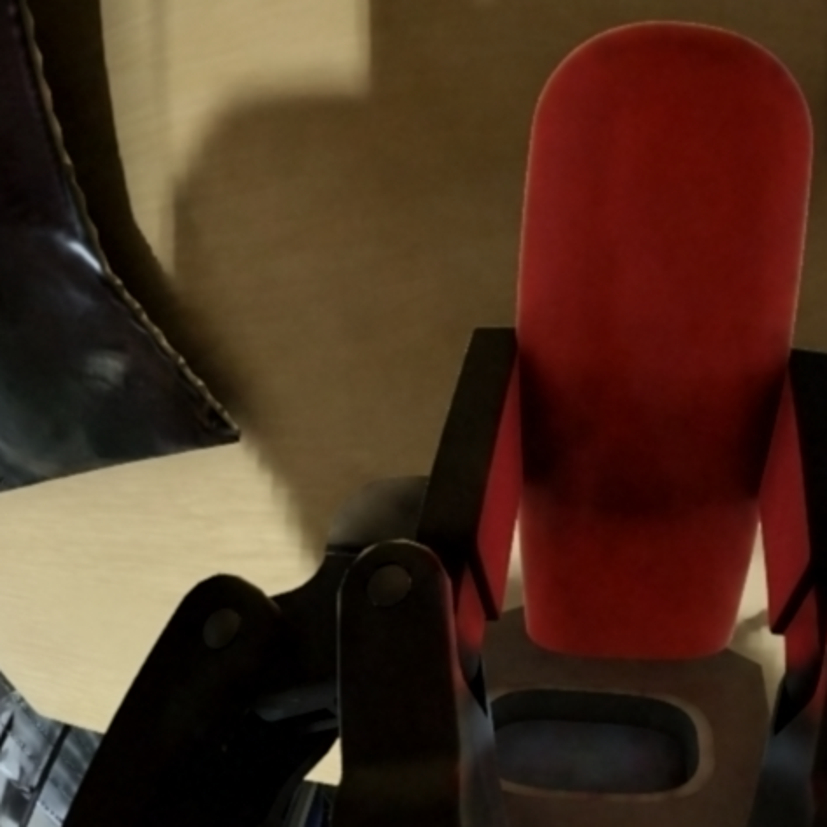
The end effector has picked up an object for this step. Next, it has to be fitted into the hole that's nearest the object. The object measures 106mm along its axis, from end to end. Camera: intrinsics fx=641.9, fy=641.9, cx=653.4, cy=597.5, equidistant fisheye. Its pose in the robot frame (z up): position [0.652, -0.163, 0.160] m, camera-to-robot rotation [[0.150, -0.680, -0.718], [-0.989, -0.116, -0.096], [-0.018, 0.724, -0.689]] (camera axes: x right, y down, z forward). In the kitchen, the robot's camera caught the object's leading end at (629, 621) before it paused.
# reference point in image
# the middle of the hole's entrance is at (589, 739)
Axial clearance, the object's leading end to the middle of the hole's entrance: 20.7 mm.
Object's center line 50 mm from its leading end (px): (646, 406)
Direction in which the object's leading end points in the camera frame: [-0.08, 0.68, 0.73]
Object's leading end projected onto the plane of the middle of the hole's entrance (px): (618, 680)
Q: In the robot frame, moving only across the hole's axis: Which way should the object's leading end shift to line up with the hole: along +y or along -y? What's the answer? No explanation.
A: +y
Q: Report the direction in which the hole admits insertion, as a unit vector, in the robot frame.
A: [-1.00, 0.00, 0.00]
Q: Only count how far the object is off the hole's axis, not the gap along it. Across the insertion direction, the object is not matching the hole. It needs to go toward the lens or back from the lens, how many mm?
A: Toward the lens, 16.9 mm.
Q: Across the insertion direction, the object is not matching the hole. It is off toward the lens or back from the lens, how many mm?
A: Back from the lens, 16.9 mm.
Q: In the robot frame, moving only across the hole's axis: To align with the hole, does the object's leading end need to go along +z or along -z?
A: +z
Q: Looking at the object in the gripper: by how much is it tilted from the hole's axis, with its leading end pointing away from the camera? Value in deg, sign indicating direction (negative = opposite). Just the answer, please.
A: 1
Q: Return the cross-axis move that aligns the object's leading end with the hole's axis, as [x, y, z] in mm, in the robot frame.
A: [0.0, 5.4, 16.6]
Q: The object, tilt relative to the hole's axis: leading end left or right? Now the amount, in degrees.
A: Right, 4 degrees
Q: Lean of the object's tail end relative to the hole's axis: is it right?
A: No
